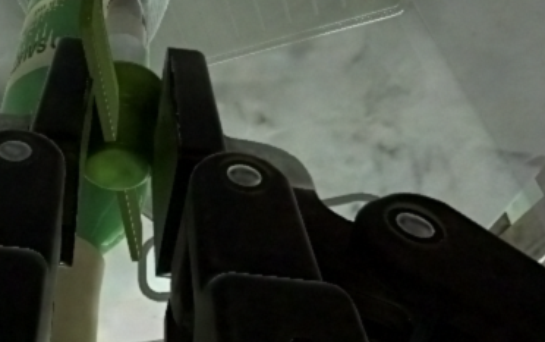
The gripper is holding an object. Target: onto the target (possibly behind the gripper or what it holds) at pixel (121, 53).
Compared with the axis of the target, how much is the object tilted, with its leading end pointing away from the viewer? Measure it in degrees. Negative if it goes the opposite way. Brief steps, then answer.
If it were straight, the object would be seen about 39° from end-on
It's seen about 45° from end-on
Its back end leans 45 - 39 = 6° away from the viewer, so its leading end points toward the viewer
Final answer: -6
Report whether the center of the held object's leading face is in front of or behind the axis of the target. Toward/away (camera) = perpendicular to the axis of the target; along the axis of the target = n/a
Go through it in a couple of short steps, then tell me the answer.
Leading end at (121, 87), target at (121, 53)
Gap along the axis ≈ 7.9 mm
Pushed straight on, it lands at (122, 63)
Its miss has a component of 9.8 px away from the viewer
Scale that way ≈ 3.97 px/mm
Offset = 9.8 / 3.97 = 2.5 mm
Final answer: Behind
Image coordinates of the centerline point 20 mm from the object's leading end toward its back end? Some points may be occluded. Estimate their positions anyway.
(115, 168)
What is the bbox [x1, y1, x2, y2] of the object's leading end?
[77, 55, 165, 117]
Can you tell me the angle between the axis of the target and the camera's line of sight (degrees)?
36°
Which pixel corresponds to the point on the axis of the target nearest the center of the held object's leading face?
(119, 77)
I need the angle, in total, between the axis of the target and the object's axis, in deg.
5°
